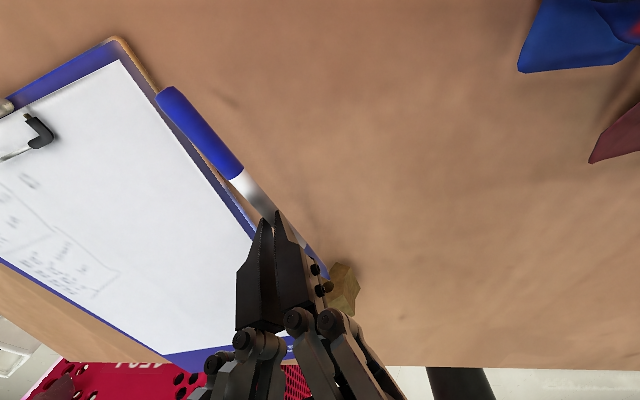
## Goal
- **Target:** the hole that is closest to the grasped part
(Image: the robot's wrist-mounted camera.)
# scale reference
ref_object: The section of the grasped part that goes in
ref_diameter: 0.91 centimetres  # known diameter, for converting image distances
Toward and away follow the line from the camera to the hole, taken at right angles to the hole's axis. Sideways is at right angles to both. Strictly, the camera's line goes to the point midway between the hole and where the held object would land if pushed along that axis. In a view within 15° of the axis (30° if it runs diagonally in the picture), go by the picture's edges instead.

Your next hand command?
Tilt the grasped part's back end 7 degrees right and 3 degrees farther from the camera, pivoting on its leading end. Move the grasped part 4.2 mm left. Then guide it straight in.
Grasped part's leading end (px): x=329, y=279
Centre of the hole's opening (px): x=327, y=287
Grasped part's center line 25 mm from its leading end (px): x=315, y=263
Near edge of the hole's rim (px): x=330, y=291
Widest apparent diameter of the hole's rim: 13 px
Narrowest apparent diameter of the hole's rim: 11 px
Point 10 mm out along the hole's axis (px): x=323, y=279
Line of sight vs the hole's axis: 39 degrees
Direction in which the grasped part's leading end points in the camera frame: [0.44, 0.66, 0.61]
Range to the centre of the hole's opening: 20.8 cm
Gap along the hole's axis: 5.7 mm
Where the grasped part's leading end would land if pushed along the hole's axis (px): x=332, y=283
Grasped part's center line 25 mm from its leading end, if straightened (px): x=318, y=259
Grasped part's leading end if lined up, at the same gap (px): x=325, y=282
